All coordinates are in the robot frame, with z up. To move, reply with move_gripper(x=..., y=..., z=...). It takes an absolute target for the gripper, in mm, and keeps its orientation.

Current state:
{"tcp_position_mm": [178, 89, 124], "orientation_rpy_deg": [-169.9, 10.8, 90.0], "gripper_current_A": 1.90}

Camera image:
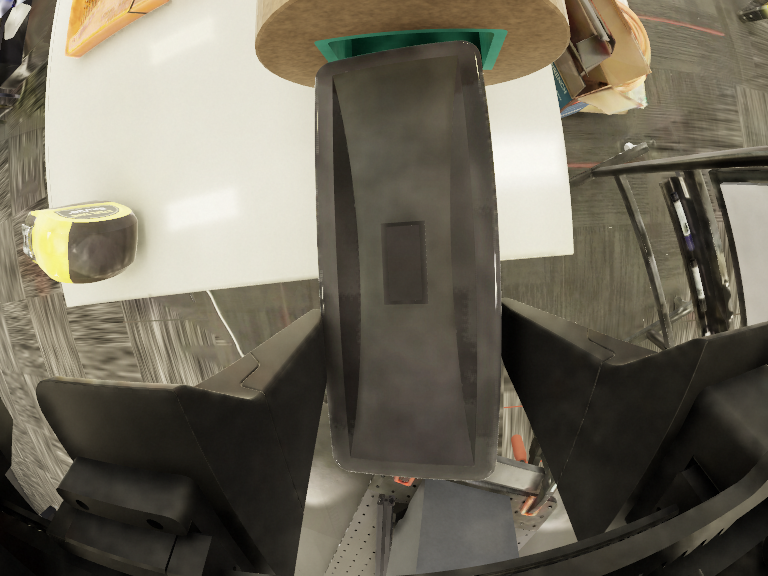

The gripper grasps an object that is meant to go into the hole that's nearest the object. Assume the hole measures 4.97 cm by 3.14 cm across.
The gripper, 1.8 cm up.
move_gripper(x=178, y=89, z=142)
